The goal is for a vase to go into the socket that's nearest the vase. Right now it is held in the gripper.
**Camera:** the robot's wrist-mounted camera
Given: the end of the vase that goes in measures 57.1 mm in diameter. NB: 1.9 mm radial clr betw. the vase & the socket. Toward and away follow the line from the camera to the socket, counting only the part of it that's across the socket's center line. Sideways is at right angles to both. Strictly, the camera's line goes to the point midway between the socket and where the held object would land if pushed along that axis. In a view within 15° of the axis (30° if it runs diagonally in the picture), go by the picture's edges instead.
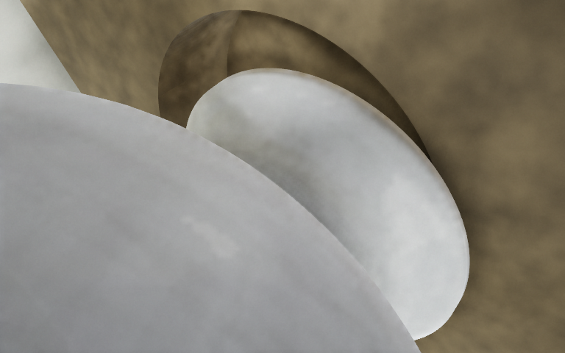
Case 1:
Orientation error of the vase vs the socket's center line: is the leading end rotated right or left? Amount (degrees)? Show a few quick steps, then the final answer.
Leading end at [311, 215]
20 mm back along its center line: [222, 314]
If it were straight, that would be at [221, 314]
The difference has a component of 0.8 px right
At about 8.33 px/mm, that's 0.8 / 8.33 = 0.1 mm
Its tail end leans asin(0.1 / 20) = 0° that way
Final answer: 0°

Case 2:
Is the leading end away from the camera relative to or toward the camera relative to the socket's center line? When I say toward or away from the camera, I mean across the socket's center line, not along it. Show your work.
Leading end at [311, 215], socket at [279, 180]
Gap along the axis ≈ 9.7 mm
Pushed straight in, it lands at [344, 179]
Its miss has a component of 45.5 px toward the camera
Scale that way ≈ 3.79 px/mm
Offset = 45.5 / 3.79 = 12.0 mm
Final answer: toward
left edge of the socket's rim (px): [161, 63]
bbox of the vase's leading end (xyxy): [194, 68, 469, 332]
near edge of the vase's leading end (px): [407, 131]
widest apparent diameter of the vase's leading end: 327 px
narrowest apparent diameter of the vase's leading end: 197 px
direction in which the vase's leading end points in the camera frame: [0.57, -0.55, 0.61]
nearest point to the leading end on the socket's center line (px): [246, 212]
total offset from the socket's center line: 14.2 mm
